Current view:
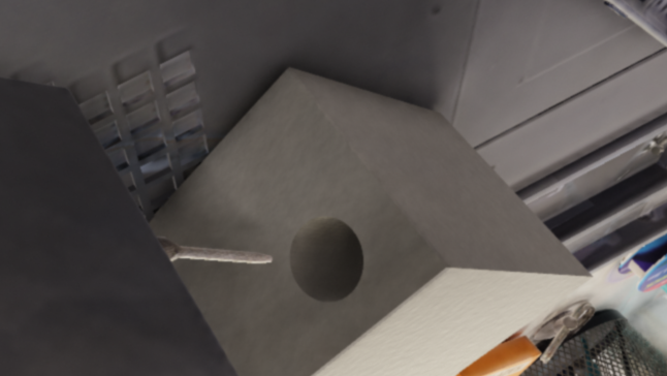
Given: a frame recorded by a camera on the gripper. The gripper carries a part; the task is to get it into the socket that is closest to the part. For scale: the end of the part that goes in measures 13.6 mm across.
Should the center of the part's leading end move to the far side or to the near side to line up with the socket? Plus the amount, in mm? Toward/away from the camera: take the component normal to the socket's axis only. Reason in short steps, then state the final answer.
Leading end at (271, 259), socket at (325, 258)
Gap along the axis ≈ 21.4 mm
Pushed straight in, it lands at (350, 263)
Its miss has a component of 25.1 px to the near side
Scale that way ≈ 5.33 px/mm
Offset = 25.1 / 5.33 = 4.7 mm
Answer: Far side, 4.7 mm
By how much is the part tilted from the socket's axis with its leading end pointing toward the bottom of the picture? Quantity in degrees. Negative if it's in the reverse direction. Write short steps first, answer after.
Leading end at (271, 259)
10 mm back along its center line: (222, 255)
If it were straight, that would be at (228, 256)
The difference has a component of 0.9 px toward the top of the picture
At about 7.13 px/mm, that's 0.9 / 7.13 = 0.1 mm
Its rear end leans asin(0.1 / 10) = 1° that way, so its leading end points toward the bottom of the picture
Answer: 1
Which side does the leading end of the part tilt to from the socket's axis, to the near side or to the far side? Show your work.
Leading end at (271, 259)
10 mm back along its center line: (222, 255)
If it were straight, that would be at (228, 256)
The difference has a component of 6.3 px to the far side
At about 5.52 px/mm, that's 6.3 / 5.52 = 1.1 mm
Its rear end leans asin(1.1 / 10) = 6° that way, so its leading end points to the near side
Answer: Near side
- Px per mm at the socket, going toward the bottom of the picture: 6.0
